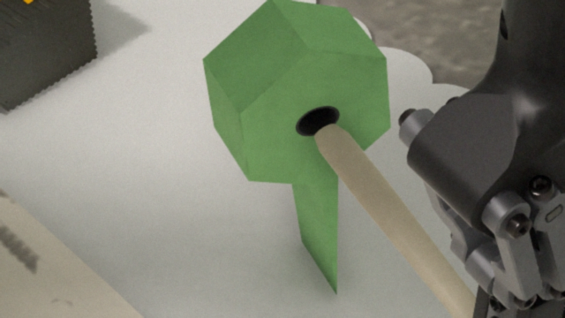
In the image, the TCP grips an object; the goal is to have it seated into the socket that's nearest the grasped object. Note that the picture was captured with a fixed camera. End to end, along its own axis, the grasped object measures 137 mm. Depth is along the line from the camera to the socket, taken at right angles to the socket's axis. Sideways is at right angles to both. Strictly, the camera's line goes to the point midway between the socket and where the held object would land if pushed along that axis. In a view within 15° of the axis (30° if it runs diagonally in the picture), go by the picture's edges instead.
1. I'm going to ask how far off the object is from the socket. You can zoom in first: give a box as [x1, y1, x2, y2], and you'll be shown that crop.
[250, 110, 400, 260]
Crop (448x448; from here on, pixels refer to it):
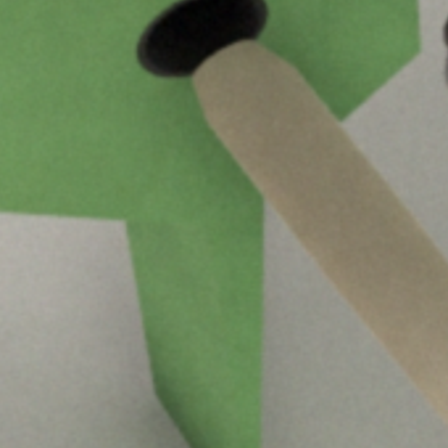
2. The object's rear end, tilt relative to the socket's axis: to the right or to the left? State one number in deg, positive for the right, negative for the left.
2
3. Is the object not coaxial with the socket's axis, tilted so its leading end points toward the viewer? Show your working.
If it were straight, the object would be seen about 46° from end-on
It's seen about 63° from end-on
Its rear end leans 63 - 46 = 17° away from the viewer, so its leading end points toward the viewer
So: yes
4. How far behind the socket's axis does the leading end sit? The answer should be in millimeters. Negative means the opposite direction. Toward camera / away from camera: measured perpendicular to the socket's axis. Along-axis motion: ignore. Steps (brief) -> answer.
Leading end at (220, 55), socket at (202, 32)
Gap along the axis ≈ 3.9 mm
Pushed straight in, it lands at (205, 34)
Its miss has a component of 3.2 px away from the viewer
Scale that way ≈ 6.51 px/mm
Offset = 3.2 / 6.51 = 0.5 mm
So: 0.5
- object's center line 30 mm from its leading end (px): (379, 259)
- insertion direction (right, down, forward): [-0.40, -0.60, 0.69]
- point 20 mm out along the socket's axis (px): (282, 144)
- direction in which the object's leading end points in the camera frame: [-0.54, -0.71, 0.45]
